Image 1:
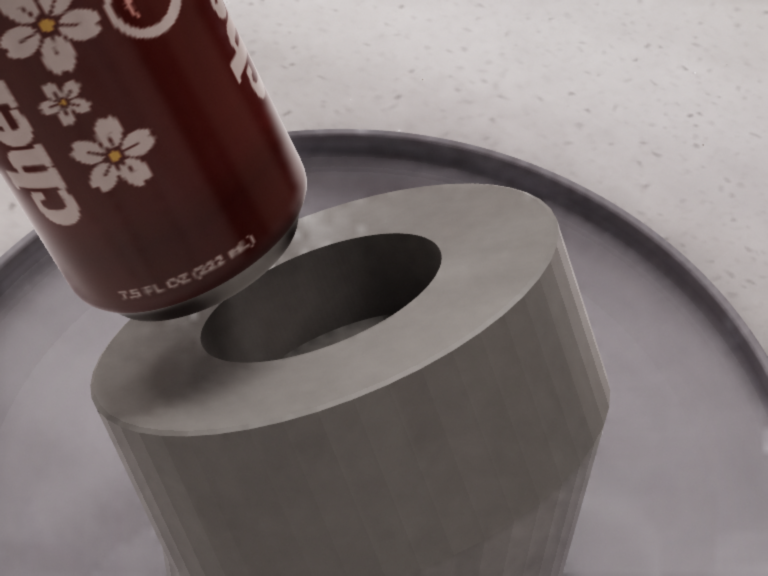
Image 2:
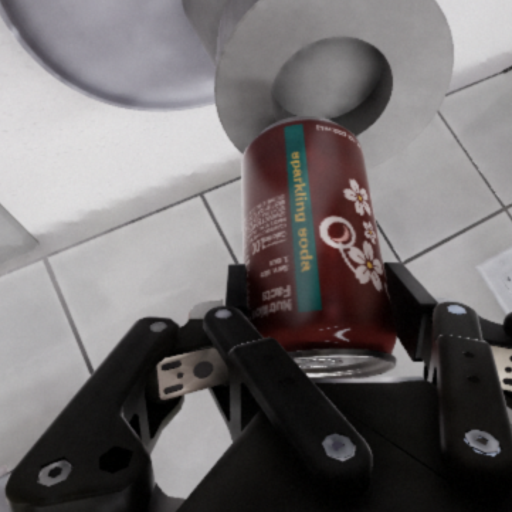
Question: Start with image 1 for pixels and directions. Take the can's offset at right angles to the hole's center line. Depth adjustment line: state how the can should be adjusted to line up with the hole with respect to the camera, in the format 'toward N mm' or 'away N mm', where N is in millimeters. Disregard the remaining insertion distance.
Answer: away 5 mm

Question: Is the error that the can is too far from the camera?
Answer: No

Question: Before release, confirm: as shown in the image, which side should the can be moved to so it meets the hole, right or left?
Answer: Right

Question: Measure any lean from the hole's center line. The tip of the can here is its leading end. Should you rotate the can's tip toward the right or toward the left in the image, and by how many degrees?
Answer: Toward the left, 5°

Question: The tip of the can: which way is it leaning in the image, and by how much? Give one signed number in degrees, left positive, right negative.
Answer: -5°

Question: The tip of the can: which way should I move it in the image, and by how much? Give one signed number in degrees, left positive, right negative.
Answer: 5°

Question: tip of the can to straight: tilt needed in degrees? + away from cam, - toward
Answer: -9°
